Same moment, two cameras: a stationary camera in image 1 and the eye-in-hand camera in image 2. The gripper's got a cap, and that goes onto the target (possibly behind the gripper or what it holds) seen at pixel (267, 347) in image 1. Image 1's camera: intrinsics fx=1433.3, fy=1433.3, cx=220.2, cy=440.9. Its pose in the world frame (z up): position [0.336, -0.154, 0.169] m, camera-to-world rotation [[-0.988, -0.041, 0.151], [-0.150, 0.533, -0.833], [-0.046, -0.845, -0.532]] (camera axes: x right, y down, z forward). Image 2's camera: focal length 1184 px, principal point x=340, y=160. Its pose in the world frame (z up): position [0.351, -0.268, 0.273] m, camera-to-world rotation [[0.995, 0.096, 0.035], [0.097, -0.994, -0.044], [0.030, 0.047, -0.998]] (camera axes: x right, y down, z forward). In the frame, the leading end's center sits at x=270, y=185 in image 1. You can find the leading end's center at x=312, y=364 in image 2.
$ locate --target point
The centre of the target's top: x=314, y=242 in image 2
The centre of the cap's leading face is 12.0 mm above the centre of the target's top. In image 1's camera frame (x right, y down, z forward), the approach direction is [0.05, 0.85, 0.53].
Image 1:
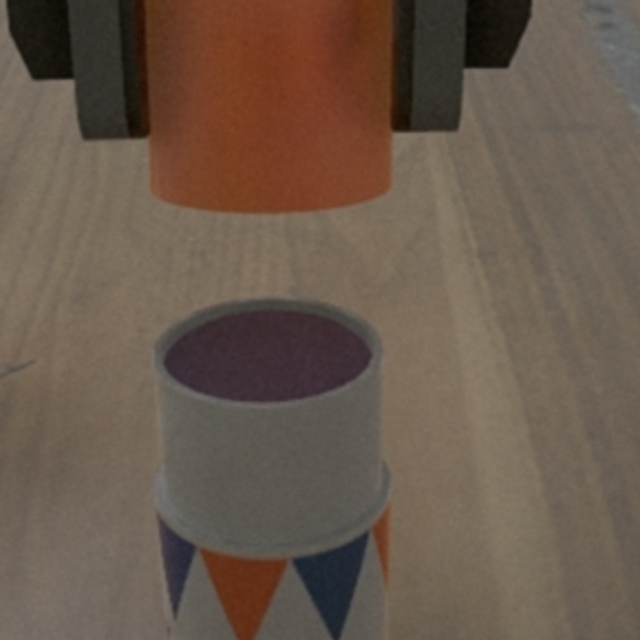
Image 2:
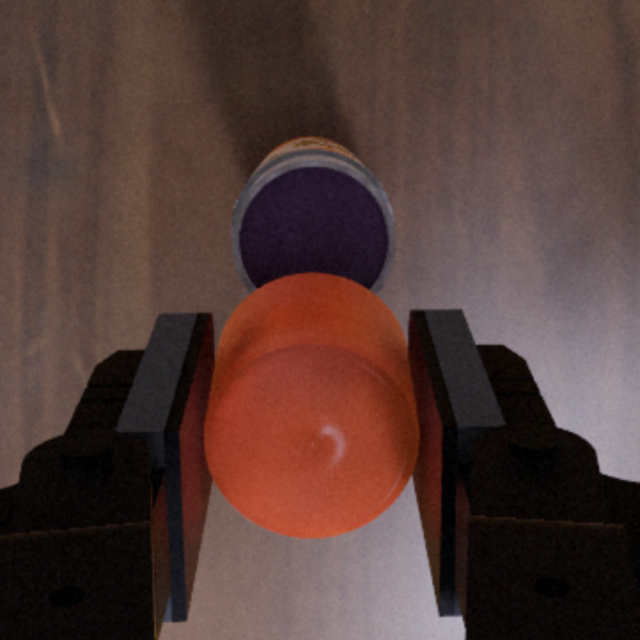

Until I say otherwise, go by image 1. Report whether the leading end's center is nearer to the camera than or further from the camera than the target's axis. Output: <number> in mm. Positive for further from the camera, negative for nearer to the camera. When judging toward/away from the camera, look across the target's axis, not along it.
+15.8
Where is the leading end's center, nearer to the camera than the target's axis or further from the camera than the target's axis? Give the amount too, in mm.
15.8 mm further
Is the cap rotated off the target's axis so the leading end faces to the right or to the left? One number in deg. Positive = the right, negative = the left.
-1
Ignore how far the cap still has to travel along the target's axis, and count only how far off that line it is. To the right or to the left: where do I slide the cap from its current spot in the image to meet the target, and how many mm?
To the left, 0.9 mm
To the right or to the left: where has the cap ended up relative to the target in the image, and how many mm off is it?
To the right, 0.9 mm
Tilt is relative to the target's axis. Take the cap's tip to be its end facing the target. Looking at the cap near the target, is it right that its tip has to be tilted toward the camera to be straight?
No
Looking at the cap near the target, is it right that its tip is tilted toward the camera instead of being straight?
Yes
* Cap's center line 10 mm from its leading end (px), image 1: x=269, y=95
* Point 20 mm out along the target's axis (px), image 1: x=261, y=171
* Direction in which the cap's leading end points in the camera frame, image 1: [0.02, 0.92, 0.38]
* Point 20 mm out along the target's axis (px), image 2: x=315, y=260
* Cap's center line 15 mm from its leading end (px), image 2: x=312, y=409
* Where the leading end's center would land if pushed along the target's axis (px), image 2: x=312, y=347
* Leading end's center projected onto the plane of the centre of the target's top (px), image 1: x=273, y=282
